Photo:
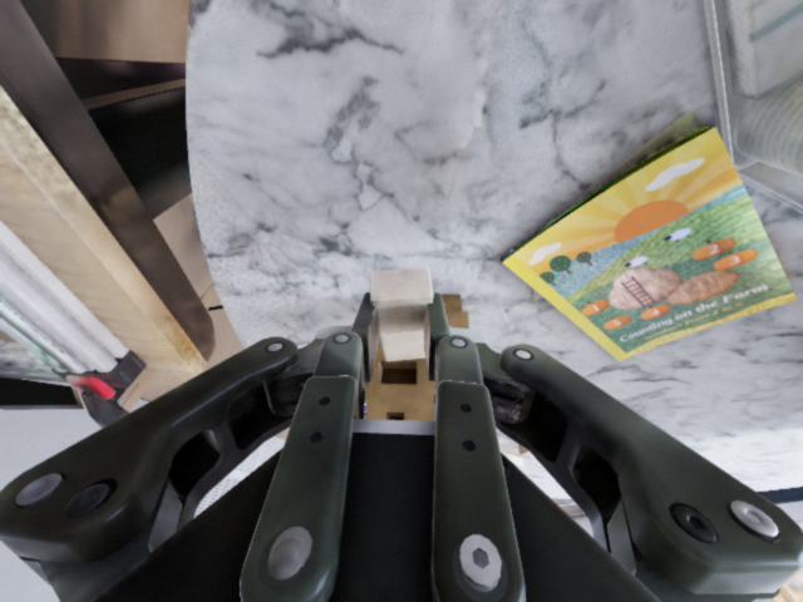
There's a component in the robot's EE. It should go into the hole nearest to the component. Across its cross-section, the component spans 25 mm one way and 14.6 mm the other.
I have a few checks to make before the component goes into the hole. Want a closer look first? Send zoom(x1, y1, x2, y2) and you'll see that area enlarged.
zoom(320, 260, 490, 430)
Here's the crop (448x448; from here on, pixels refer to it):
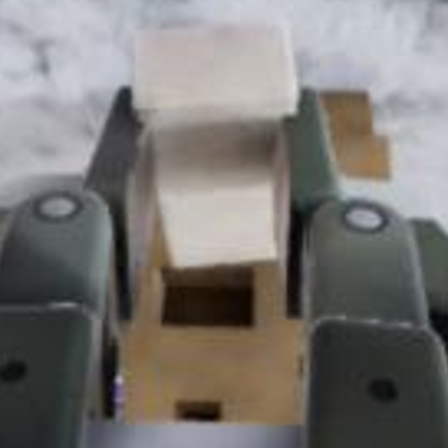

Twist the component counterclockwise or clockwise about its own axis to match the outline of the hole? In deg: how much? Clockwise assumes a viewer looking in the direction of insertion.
Clockwise, 8°

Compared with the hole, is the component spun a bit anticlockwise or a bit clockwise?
anticlockwise

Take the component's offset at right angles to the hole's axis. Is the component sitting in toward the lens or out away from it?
out

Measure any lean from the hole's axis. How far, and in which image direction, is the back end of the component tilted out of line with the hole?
2° to the right

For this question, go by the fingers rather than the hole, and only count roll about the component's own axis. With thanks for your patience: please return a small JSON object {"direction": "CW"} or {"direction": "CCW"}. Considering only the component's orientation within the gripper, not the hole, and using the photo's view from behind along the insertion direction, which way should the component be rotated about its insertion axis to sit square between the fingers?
{"direction": "CW"}

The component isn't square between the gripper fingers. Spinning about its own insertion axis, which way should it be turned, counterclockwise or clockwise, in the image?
clockwise
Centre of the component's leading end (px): (223, 234)
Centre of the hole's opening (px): (203, 295)
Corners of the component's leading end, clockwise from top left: (168, 211), (271, 201), (279, 258), (172, 269)
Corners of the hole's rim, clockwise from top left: (155, 265), (254, 267), (253, 327), (150, 325)
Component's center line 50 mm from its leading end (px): (216, 137)
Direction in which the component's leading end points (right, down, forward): [0.03, 0.49, 0.87]
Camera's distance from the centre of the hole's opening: 20.4 cm

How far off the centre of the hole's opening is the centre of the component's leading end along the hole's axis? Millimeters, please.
Can't tell exactly from this far: probably 13 to 34 mm. A closer look would settle it.
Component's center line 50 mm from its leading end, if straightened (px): (208, 139)
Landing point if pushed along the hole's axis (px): (227, 262)
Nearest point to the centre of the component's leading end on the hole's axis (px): (196, 270)
